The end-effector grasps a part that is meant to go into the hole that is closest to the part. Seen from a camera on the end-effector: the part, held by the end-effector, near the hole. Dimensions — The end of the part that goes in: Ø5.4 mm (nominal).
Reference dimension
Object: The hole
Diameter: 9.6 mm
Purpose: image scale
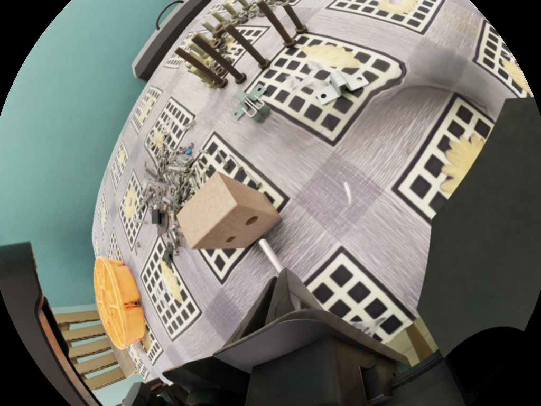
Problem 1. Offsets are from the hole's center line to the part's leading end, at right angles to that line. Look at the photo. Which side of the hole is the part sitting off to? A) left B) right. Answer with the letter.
A

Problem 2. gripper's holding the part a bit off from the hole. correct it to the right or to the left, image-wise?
to the right

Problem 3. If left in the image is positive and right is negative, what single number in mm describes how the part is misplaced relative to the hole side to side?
+2.1 mm
